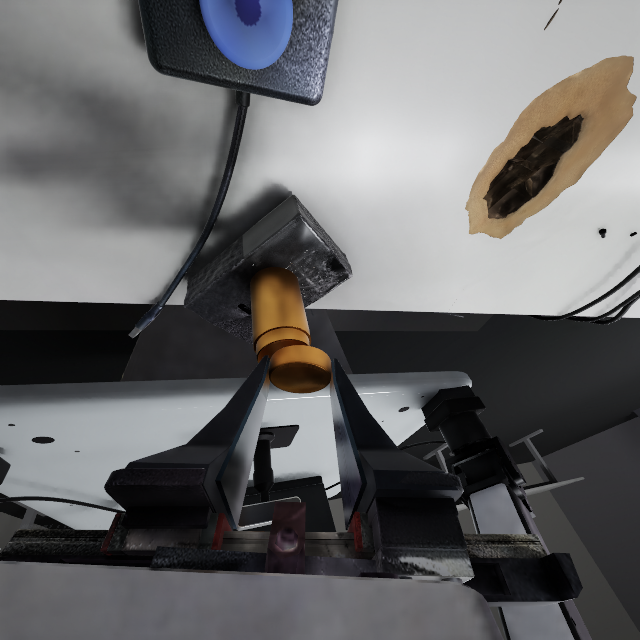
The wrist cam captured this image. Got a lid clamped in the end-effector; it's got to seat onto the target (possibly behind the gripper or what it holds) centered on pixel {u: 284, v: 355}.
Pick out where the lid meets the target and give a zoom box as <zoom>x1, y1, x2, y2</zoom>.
<zoom>220, 270, 380, 430</zoom>
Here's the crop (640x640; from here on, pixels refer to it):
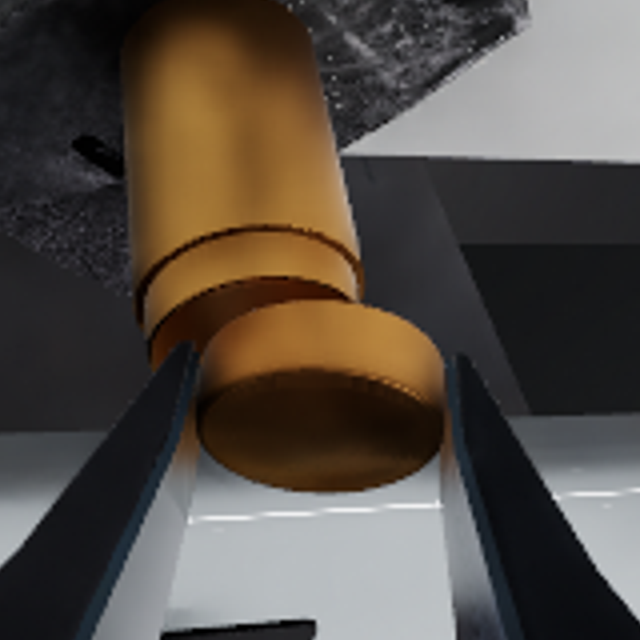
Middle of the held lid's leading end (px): (323, 372)
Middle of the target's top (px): (258, 343)
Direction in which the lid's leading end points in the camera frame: [0.00, -0.74, 0.67]
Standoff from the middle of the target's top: 5.8 mm
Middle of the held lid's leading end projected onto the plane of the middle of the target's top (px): (317, 337)

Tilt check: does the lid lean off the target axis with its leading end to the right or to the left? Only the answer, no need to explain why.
Right

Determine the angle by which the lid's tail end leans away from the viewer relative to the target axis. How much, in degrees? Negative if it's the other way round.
-1

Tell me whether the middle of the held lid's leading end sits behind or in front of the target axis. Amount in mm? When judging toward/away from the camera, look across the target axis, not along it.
Behind, 1.1 mm
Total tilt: 11°
